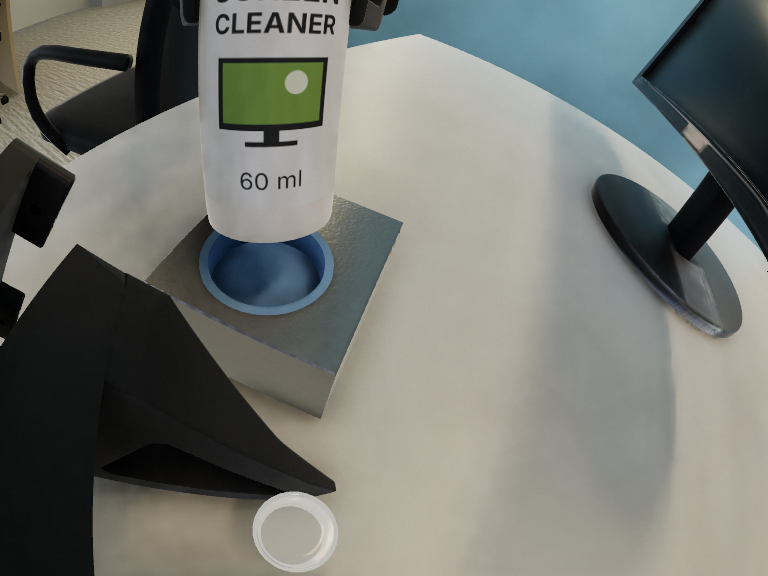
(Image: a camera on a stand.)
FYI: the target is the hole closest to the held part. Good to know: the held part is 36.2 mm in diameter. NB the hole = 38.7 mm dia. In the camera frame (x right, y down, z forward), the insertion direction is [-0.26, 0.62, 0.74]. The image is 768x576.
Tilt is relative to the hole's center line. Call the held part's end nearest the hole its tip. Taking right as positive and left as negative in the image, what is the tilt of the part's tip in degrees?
5°
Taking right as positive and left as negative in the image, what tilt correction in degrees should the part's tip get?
-5°
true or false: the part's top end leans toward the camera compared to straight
false
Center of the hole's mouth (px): (266, 258)
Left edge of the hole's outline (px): (207, 255)
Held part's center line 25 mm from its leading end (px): (269, 127)
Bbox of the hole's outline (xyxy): [207, 218, 324, 306]
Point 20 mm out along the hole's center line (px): (269, 210)
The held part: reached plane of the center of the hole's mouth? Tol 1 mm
No
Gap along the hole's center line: 19.6 mm
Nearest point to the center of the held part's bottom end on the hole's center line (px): (269, 211)
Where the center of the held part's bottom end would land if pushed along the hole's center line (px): (267, 258)
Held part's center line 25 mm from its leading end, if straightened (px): (277, 135)
